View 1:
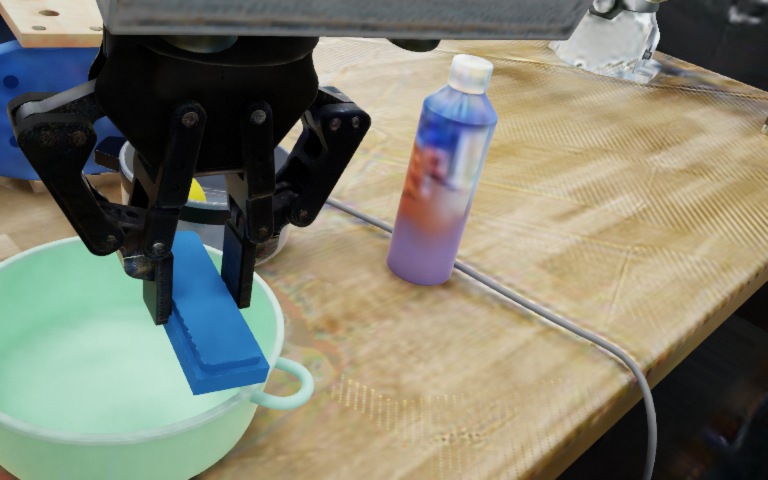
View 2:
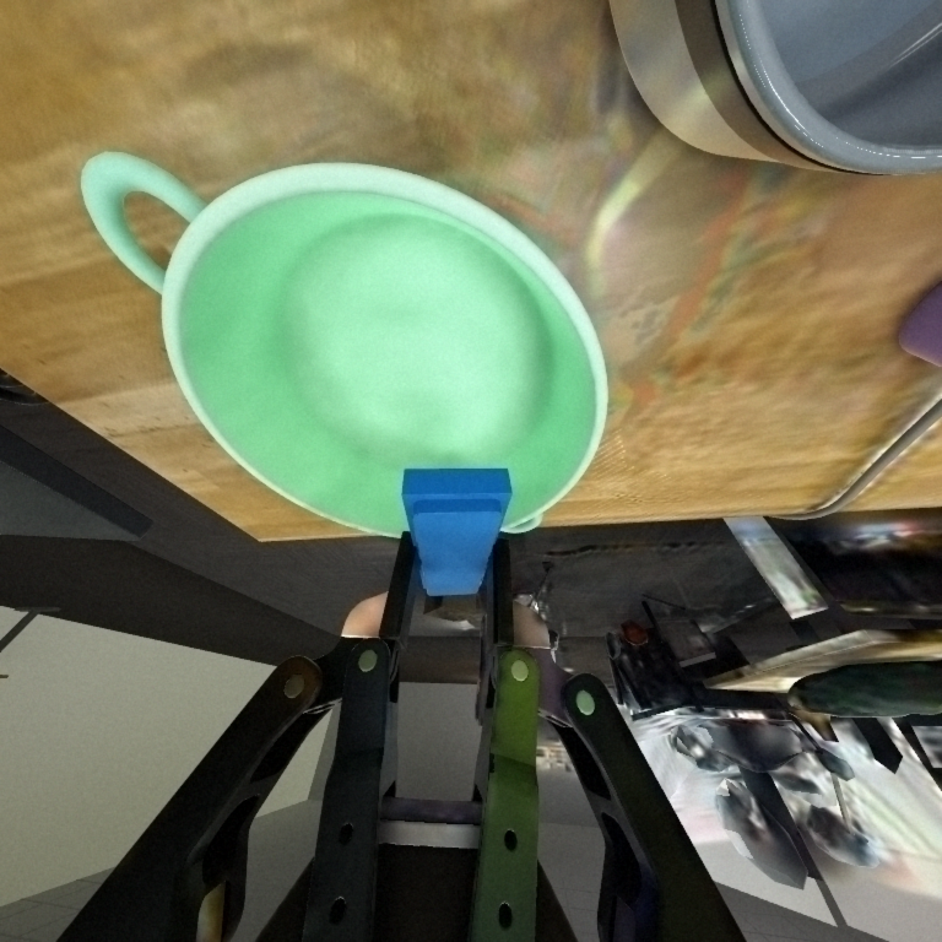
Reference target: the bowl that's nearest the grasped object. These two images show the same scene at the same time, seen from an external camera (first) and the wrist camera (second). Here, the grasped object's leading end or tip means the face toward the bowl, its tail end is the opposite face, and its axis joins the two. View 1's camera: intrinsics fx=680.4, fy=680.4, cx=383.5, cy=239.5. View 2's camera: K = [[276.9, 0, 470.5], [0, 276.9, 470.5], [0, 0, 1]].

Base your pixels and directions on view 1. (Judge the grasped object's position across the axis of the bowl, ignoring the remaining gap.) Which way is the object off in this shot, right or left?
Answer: It's off to the right.

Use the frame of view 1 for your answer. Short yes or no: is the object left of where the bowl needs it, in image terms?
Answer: No

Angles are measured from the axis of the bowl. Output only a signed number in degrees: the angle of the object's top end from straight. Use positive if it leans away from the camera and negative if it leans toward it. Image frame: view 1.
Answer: -2

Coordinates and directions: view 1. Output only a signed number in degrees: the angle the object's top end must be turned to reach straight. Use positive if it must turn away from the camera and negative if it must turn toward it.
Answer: 2

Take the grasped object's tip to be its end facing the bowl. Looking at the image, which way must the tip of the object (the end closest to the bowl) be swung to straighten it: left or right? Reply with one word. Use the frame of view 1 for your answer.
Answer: right

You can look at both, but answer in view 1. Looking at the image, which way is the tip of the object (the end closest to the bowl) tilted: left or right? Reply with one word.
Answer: left

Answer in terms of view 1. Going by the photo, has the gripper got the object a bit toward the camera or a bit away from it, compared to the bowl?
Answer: A bit toward the camera, 22.9 mm.

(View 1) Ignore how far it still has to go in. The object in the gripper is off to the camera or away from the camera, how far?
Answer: To the camera, 22.9 mm.

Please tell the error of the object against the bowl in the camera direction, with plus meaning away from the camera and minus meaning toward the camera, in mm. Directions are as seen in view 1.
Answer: -22.9 mm
